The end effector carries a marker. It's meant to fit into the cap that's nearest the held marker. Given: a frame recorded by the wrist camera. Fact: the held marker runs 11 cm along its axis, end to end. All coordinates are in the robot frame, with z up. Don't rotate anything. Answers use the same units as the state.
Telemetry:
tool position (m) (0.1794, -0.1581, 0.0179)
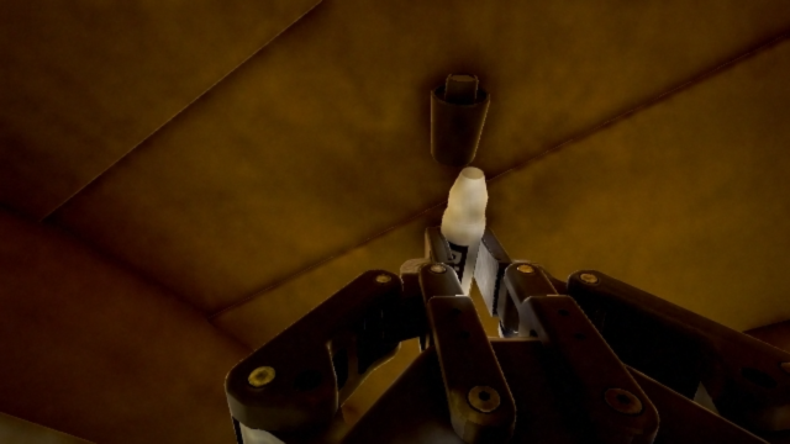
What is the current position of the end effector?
(0.1794, -0.1581, 0.0179)
